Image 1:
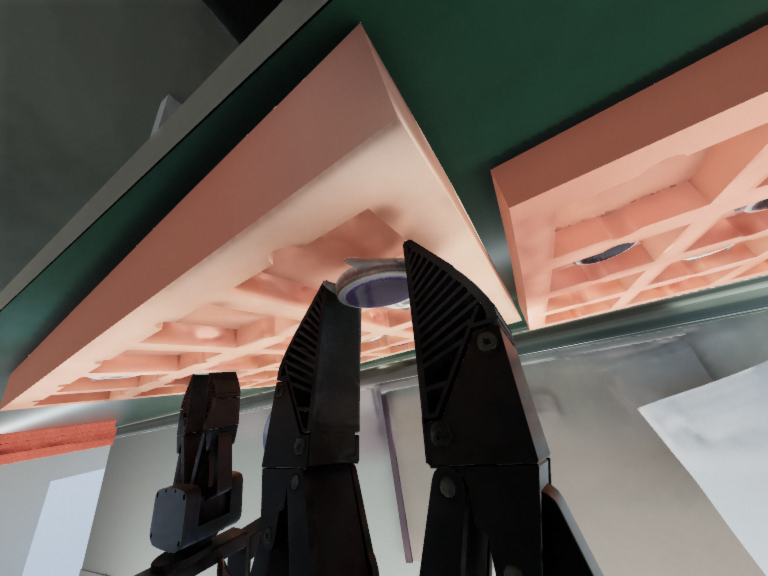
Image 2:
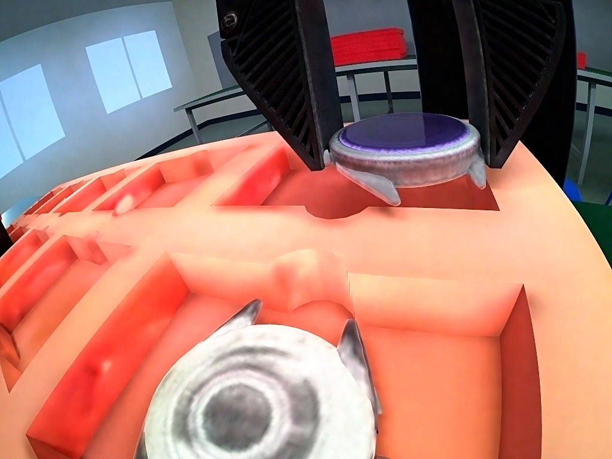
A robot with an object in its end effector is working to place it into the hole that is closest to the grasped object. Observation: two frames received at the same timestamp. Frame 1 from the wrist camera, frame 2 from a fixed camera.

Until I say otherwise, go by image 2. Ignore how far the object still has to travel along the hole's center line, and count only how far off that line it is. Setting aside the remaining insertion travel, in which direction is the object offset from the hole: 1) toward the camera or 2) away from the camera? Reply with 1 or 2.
1
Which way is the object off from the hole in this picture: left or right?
right
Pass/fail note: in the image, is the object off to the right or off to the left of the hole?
Off to the right
